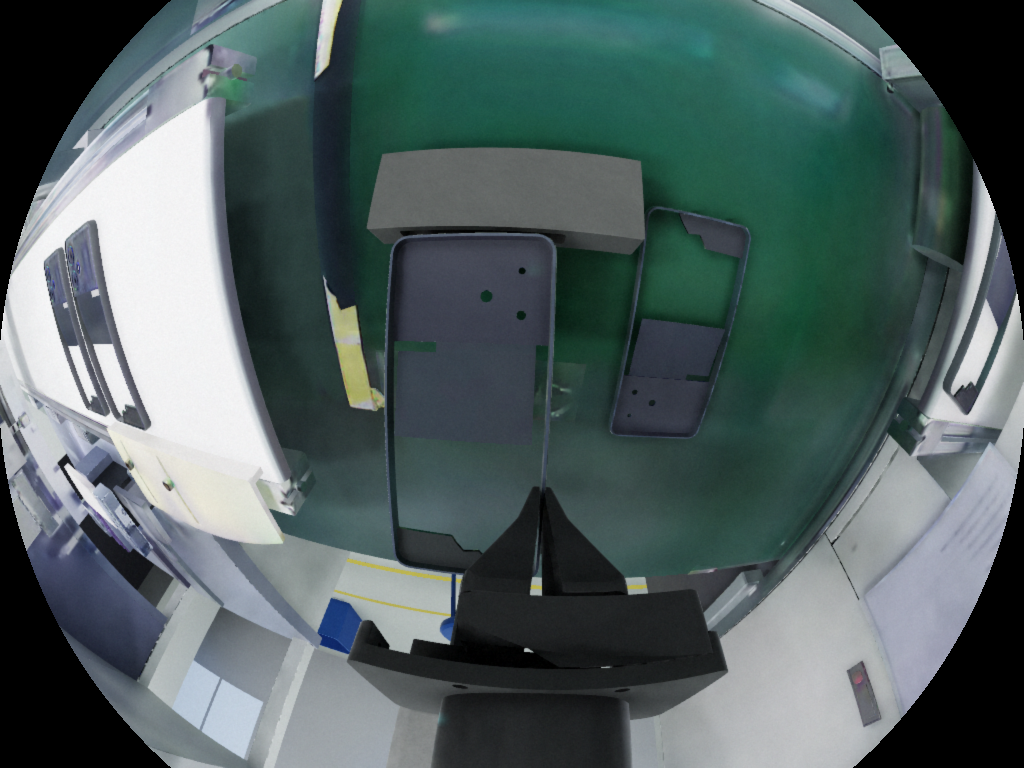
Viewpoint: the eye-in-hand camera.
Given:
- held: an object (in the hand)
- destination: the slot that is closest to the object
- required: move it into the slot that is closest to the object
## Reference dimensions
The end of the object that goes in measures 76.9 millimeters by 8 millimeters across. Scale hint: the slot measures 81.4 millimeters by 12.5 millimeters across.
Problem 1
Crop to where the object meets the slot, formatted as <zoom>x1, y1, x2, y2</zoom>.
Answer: <zoom>40, 70, 620, 650</zoom>
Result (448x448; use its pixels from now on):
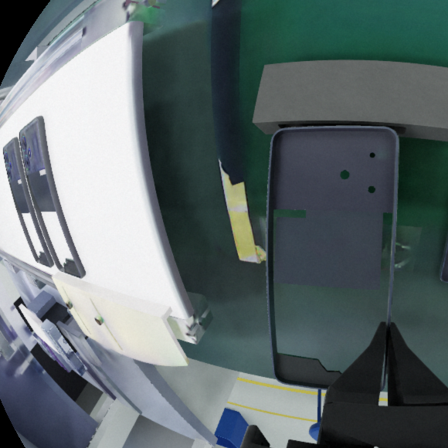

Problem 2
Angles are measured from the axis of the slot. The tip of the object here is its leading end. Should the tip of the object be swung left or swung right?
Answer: It should be swung right.

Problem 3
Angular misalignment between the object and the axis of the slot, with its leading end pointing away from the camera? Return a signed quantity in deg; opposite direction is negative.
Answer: -2.3

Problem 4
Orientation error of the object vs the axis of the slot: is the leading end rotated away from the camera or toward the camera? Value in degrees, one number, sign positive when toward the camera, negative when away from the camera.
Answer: +2.3

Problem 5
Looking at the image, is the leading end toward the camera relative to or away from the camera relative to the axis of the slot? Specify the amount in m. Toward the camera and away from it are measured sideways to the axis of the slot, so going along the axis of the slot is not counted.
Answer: Toward, 0.010 m

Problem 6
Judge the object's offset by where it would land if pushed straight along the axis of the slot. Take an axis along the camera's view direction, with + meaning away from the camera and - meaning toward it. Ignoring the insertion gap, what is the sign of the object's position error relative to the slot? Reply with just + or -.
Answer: -
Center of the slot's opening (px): x=340, y=127
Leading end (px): x=334, y=127
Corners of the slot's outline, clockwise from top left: x=277, y=124, x=406, y=127, x=404, y=134, x=283, y=131
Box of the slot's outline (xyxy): [277, 124, 406, 134]
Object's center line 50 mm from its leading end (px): x=329, y=210
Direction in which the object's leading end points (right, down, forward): [0.04, -1.00, -0.08]
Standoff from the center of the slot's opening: 0.004 m
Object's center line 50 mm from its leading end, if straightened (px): x=326, y=209
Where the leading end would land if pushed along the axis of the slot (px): x=334, y=120
